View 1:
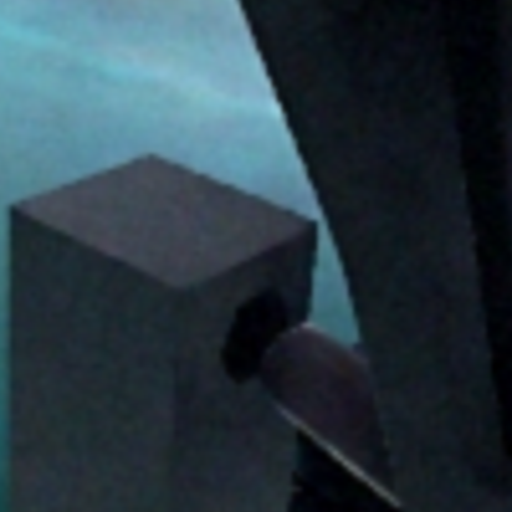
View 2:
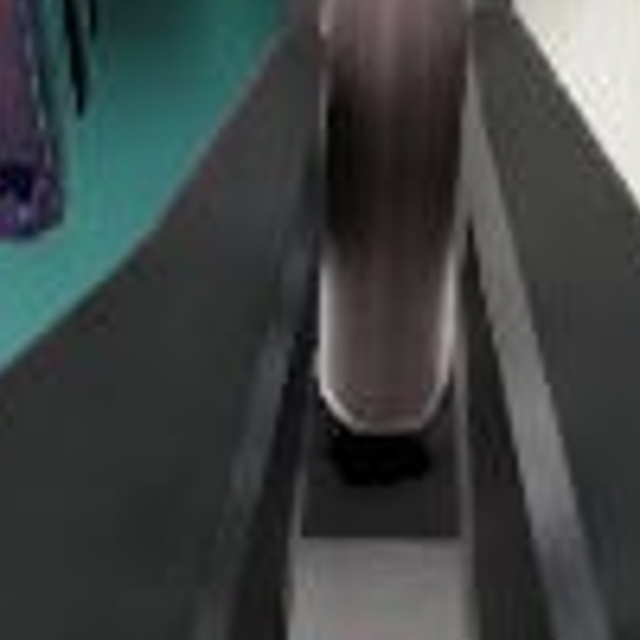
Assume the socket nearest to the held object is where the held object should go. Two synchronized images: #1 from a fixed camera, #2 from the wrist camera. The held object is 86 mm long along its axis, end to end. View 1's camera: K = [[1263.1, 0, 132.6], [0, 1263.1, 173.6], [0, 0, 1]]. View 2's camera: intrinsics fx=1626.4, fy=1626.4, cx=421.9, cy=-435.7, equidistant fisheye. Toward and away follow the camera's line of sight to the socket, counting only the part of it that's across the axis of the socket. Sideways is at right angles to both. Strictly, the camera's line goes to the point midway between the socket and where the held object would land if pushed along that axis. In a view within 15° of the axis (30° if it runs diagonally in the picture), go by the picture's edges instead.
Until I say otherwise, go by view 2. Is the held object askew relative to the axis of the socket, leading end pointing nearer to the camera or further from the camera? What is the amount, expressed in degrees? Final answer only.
Nearer, 13°

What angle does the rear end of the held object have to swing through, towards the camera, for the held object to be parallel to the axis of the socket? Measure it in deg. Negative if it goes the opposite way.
13
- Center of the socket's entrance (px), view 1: [254, 335]
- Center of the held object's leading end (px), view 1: [279, 351]
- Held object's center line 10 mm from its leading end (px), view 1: [349, 407]
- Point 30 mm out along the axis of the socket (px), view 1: [496, 456]
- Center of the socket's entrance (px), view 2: [380, 427]
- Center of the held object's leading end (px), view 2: [382, 402]
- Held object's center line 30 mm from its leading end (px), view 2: [396, 114]
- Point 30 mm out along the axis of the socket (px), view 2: [392, 221]
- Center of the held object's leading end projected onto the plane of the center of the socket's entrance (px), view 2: [380, 422]
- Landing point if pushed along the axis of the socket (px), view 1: [254, 339]

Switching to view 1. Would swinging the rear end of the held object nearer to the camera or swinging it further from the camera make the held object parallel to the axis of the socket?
Nearer
